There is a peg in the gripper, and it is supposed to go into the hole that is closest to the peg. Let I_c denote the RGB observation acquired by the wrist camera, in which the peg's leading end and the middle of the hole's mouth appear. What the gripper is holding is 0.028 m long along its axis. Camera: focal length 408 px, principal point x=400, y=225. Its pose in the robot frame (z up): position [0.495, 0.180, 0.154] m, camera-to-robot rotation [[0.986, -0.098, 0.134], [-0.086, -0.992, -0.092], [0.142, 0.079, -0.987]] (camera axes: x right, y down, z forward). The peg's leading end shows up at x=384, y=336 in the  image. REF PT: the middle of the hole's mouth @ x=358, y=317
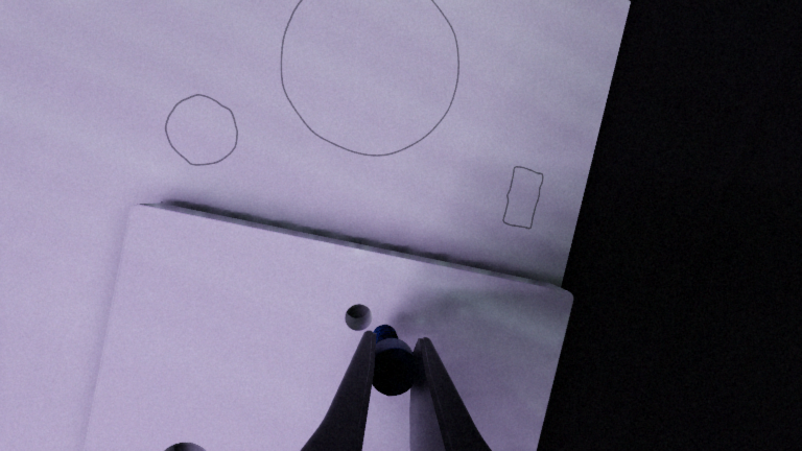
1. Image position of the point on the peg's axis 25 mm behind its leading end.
x=392, y=367
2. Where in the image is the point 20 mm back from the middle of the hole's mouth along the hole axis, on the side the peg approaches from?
x=361, y=338
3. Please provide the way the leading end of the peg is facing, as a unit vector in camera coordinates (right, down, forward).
[-0.13, -0.05, 0.99]
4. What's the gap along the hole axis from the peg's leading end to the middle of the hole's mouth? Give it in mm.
9.3 mm
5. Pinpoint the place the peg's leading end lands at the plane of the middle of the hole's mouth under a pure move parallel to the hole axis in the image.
x=381, y=326
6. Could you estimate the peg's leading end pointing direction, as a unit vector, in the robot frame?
[0.01, -0.03, -1.00]
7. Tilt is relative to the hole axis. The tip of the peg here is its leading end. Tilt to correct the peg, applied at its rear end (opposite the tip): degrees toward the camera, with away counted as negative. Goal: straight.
-2°
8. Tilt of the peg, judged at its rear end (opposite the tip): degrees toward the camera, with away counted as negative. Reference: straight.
2°
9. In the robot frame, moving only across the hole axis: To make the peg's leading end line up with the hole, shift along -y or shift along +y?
+y
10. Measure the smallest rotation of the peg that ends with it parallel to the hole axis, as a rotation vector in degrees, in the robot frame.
[2, 1, 0]
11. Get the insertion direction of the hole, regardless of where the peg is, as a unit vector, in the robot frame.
[0.00, 0.00, -1.00]
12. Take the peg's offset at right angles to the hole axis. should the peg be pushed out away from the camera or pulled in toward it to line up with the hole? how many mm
pulled in toward the camera, 4.9 mm
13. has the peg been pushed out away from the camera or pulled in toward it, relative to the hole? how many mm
pushed out away from the camera, 4.9 mm
